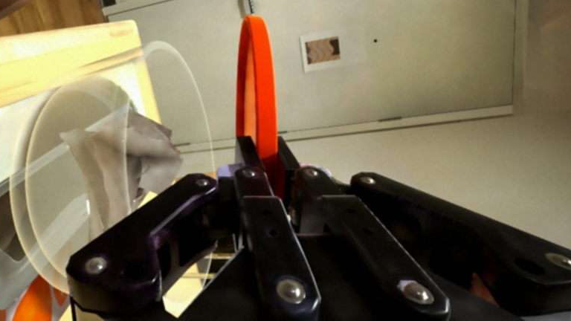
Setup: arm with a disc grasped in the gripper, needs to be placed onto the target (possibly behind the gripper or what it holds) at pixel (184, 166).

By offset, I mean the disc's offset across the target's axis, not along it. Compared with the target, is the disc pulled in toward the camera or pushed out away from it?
Pushed out
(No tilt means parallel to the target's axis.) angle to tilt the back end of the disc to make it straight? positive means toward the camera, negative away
+13.0°
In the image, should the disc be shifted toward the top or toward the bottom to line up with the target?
Toward the bottom
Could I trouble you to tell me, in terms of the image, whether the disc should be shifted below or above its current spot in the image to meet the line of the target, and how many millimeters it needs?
Below, 14.5 mm
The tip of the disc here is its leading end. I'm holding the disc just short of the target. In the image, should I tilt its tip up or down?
Down
